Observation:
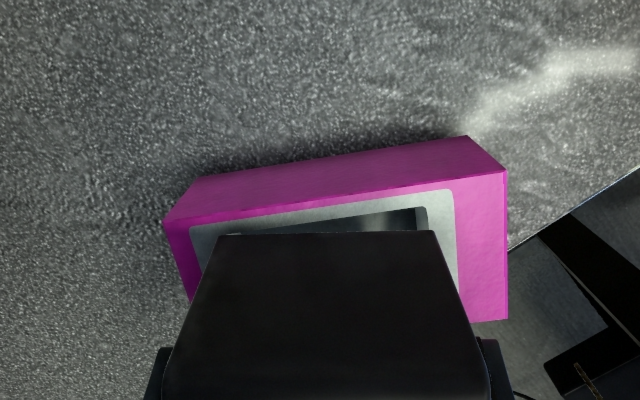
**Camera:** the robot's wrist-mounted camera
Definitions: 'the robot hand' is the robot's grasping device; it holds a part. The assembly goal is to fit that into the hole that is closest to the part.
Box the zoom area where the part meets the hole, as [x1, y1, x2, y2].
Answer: [80, 20, 460, 400]
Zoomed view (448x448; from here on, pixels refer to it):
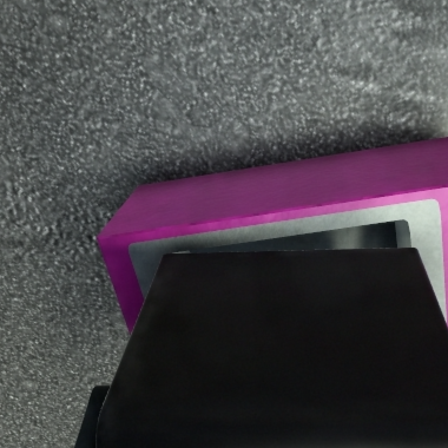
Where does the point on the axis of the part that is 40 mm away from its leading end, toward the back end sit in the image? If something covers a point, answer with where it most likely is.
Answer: (291, 420)
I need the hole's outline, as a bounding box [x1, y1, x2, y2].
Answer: [159, 218, 419, 365]
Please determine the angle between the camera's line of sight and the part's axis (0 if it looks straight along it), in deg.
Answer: 39°
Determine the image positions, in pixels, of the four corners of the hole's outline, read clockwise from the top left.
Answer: (159, 254), (409, 218), (419, 337), (192, 365)
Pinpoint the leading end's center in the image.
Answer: (292, 306)
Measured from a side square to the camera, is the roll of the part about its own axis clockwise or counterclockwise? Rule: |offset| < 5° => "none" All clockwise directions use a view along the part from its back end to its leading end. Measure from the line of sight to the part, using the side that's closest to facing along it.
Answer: none
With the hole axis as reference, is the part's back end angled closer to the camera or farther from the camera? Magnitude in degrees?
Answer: Farther, 6°
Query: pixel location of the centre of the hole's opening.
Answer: (293, 297)
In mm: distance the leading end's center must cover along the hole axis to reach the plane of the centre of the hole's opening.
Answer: 3.6 mm
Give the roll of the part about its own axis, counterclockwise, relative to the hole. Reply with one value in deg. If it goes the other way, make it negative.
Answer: -7
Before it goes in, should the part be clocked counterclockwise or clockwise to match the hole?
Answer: counterclockwise
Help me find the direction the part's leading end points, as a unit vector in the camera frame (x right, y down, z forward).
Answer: [0.02, -0.48, 0.88]
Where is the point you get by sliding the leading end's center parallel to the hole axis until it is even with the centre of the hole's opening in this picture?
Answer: (292, 299)
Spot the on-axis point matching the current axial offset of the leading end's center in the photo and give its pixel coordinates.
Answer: (293, 304)
